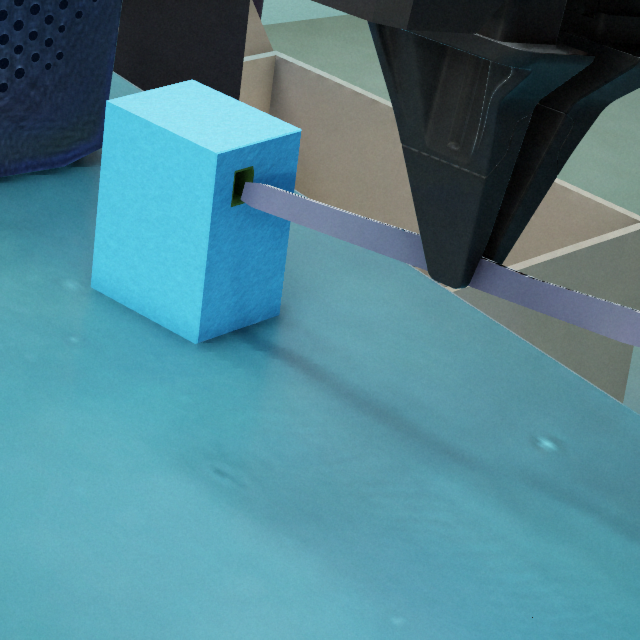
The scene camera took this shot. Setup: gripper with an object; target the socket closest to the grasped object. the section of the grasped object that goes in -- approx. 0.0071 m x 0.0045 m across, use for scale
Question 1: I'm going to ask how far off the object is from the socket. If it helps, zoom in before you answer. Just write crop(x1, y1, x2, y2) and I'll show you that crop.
crop(210, 120, 320, 230)
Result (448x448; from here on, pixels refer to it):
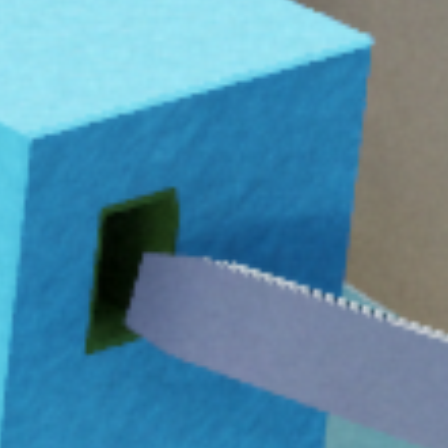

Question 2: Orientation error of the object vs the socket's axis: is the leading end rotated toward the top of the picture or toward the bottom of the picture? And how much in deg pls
Down, 5 degrees

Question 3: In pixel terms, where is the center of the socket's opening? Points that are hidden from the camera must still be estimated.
(133, 270)

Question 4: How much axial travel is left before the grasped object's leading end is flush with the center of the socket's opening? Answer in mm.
2.5 mm

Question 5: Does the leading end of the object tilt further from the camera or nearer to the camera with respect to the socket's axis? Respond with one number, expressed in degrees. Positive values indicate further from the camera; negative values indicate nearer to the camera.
1

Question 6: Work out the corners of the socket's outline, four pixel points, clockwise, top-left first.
(104, 215), (177, 194), (162, 324), (90, 345)

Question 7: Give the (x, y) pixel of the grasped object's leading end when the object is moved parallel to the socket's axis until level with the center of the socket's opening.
(127, 279)

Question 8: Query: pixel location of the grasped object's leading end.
(153, 292)

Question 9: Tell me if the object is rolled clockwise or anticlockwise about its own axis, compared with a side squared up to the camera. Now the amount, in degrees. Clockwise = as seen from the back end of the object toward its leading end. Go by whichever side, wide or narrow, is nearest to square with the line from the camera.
Anticlockwise, 6 degrees

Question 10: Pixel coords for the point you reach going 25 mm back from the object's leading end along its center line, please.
(425, 389)

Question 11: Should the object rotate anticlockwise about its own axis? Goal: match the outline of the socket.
Yes

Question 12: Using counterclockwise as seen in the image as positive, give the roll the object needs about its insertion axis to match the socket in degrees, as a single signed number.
19
